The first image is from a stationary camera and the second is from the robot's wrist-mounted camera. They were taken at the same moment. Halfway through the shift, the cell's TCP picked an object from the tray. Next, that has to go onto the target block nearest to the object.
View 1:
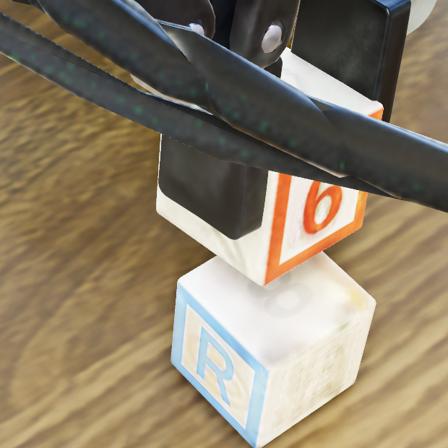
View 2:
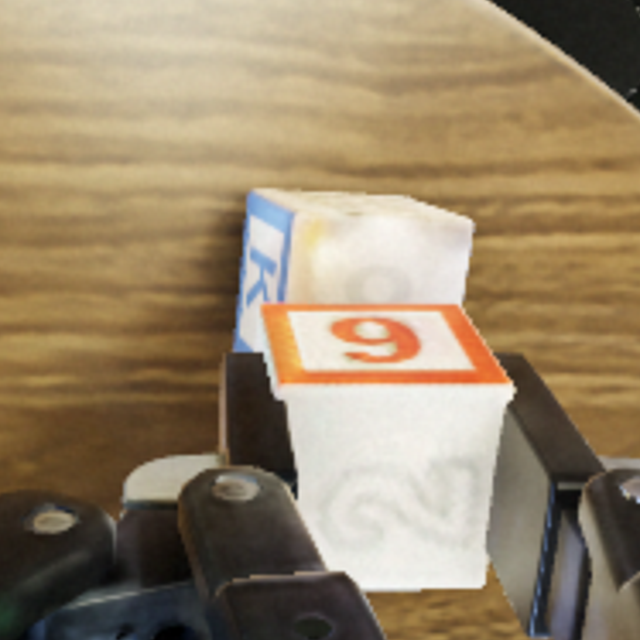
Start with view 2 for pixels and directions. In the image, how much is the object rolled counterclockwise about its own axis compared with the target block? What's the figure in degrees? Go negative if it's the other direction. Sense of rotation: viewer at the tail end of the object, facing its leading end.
3.5
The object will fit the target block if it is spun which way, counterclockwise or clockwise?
clockwise
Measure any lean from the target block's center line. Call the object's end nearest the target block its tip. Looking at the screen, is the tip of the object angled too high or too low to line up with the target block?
Too high
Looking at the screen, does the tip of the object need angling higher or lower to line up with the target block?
Lower
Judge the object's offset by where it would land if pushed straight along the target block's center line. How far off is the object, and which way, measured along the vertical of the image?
11.3 mm toward the bottom
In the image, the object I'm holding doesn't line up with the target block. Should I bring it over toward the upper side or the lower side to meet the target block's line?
upper
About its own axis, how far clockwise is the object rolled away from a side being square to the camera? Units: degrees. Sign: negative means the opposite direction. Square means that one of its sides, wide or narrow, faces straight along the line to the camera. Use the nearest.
21.7
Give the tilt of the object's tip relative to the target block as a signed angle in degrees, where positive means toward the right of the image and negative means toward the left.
+8.8°
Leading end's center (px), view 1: [259, 220]
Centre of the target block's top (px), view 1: [277, 289]
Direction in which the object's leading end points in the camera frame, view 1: [-0.11, 0.74, 0.67]
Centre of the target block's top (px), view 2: [374, 310]
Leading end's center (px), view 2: [349, 396]
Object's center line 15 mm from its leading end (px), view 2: [365, 442]
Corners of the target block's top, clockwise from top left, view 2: [292, 210], [477, 219], [451, 402], [273, 399]
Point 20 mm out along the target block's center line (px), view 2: [422, 344]
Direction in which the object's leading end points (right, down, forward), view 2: [-0.03, -0.43, 0.90]
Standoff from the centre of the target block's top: 6.5 mm
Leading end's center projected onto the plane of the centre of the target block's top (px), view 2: [337, 383]
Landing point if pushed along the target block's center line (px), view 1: [256, 242]
